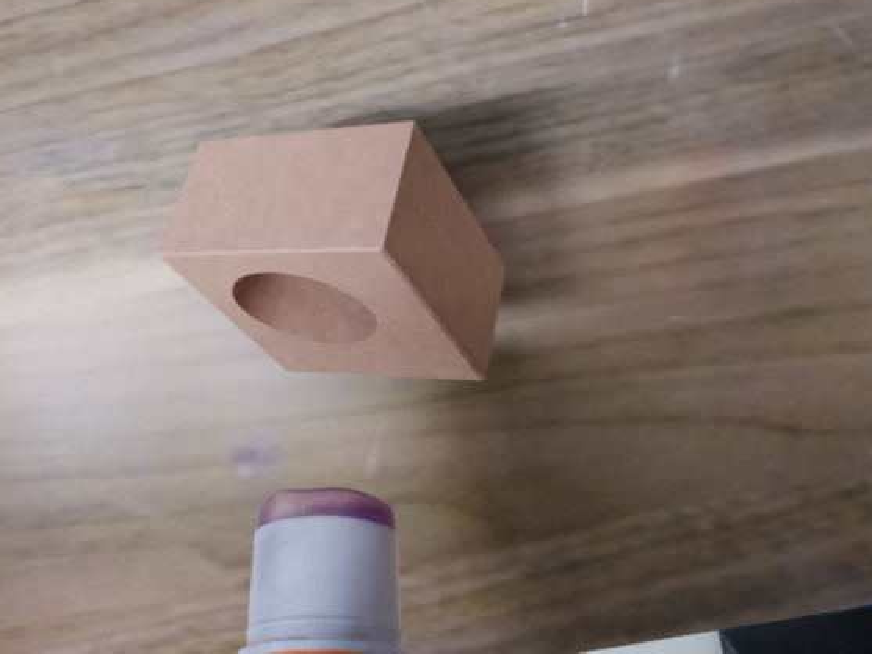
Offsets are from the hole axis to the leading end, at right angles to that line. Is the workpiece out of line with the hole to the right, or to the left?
right
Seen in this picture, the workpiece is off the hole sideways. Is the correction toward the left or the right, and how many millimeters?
Toward the left, 12.6 mm
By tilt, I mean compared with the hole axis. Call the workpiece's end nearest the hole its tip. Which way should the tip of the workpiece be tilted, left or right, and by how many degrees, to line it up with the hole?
Right, 13 degrees
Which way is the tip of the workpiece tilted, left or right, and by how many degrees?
Left, 13 degrees
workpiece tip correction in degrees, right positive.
13
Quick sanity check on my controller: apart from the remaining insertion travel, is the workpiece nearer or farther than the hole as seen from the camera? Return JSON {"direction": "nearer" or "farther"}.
{"direction": "farther"}
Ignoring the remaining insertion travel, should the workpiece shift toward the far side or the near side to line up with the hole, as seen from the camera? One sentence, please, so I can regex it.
It should shift toward the near side.
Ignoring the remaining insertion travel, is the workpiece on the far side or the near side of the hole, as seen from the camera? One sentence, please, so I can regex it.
It is on the far side.
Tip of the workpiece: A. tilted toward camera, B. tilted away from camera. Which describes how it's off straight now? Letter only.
B
